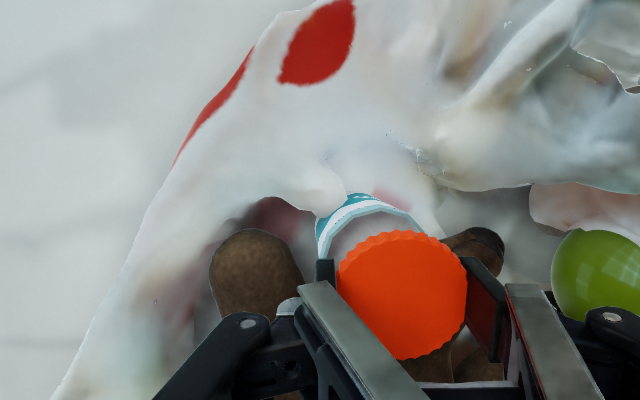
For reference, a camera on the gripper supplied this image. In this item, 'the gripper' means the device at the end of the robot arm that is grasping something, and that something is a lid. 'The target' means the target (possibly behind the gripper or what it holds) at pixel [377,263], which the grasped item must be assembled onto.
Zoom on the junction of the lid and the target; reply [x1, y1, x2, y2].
[250, 120, 530, 400]
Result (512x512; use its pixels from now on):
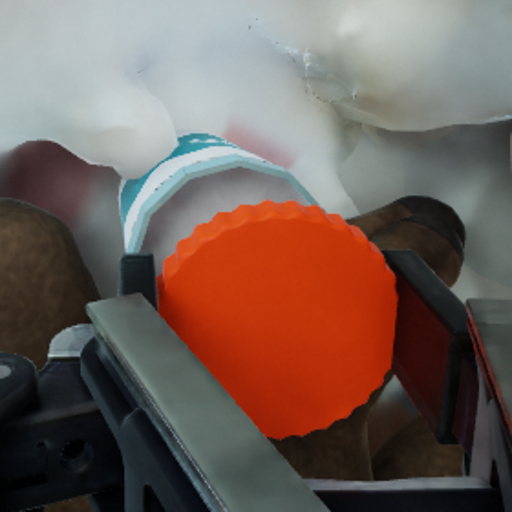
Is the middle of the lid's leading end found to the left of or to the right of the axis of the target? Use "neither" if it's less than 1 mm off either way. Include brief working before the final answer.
Leading end at [270, 313], target at [233, 261]
Gap along the axis ≈ 9.1 mm
Pushed straight on, it lands at [257, 295]
Its miss has a component of 25.3 px to the right
Scale that way ≈ 4.41 px/mm
Offset = 25.3 / 4.41 = 5.7 mm
Answer: right
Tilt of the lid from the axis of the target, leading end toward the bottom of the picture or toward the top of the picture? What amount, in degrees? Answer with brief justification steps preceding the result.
Leading end at [270, 313]
10 mm back along its center line: [279, 338]
If it were straight, that would be at [285, 335]
The difference has a component of 2.6 px toward the bottom of the picture
At about 4.63 px/mm, that's 2.6 / 4.63 = 0.6 mm
Its rear end leans asin(0.6 / 10) = 3° that way, so its leading end points toward the top of the picture
Answer: up, 3 degrees
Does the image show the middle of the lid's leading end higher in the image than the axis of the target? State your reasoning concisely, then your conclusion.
Leading end at [270, 313], target at [233, 261]
Gap along the axis ≈ 9.1 mm
Pushed straight on, it lands at [257, 295]
Its miss has a component of 35.4 px toward the bottom of the picture
Scale that way ≈ 4.24 px/mm
Offset = 35.4 / 4.24 = 8.3 mm
Answer: no
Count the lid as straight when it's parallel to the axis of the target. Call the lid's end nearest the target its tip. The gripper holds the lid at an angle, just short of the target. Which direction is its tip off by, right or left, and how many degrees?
Right, 7 degrees
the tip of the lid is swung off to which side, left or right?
right
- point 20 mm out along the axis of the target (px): [260, 300]
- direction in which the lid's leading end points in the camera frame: [-0.01, -0.28, 0.96]
